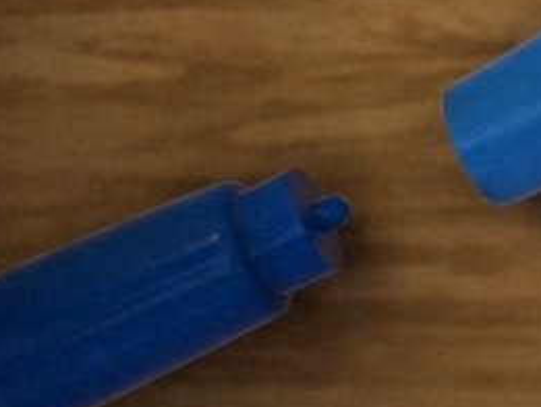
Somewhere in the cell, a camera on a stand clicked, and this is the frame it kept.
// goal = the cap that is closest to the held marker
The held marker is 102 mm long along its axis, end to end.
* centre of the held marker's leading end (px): [348, 204]
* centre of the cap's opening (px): [474, 147]
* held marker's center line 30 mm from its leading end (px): [92, 320]
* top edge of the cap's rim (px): [449, 93]
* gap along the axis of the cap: 16 mm
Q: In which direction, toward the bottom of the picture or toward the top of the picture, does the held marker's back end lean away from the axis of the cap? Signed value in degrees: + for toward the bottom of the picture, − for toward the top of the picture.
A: -1
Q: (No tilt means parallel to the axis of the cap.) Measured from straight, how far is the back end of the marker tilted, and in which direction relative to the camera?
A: 8°, toward the camera
